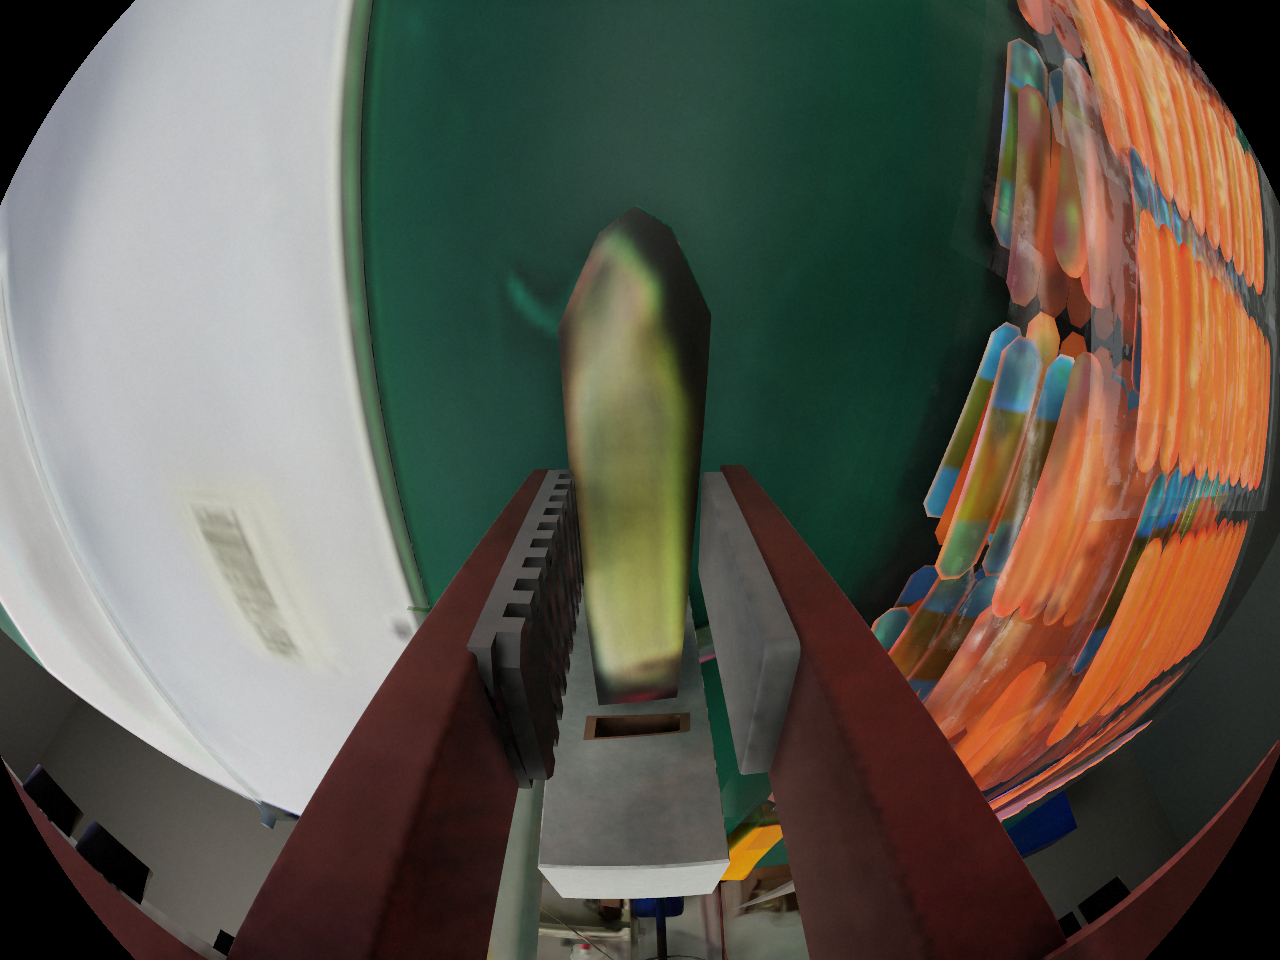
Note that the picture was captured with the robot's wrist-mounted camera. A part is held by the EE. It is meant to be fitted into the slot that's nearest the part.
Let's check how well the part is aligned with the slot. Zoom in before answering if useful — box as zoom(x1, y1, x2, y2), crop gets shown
zoom(500, 480, 880, 860)
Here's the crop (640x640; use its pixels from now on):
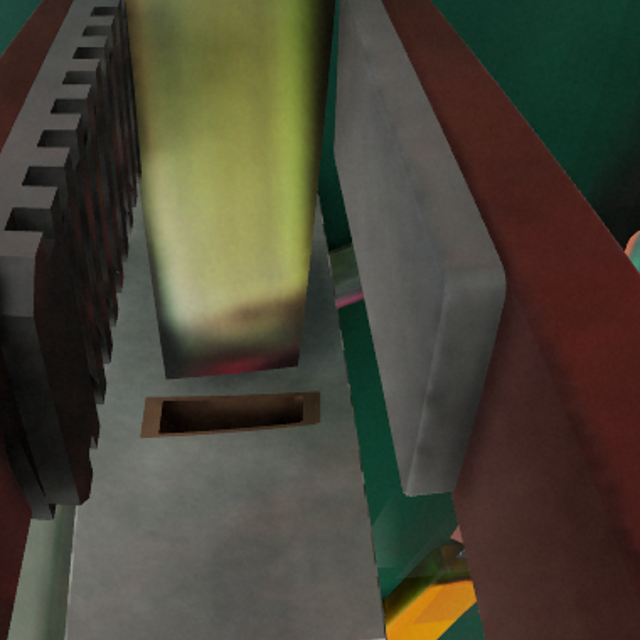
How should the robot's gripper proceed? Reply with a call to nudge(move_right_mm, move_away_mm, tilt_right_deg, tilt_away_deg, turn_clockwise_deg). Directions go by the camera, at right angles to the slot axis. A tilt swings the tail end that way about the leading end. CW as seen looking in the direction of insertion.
nudge(-0.3, -5.3, 0, 1, 0)
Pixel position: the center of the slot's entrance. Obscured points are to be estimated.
[232, 415]
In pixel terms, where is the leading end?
[233, 364]
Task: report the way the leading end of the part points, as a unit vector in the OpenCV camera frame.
[0.01, 0.86, 0.51]
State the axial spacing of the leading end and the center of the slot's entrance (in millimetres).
5.0
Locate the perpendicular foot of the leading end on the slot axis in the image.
[231, 397]
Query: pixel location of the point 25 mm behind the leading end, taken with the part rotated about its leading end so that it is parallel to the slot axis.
[230, 241]
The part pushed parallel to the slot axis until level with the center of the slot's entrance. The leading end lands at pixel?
[233, 384]
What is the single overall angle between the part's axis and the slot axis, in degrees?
1
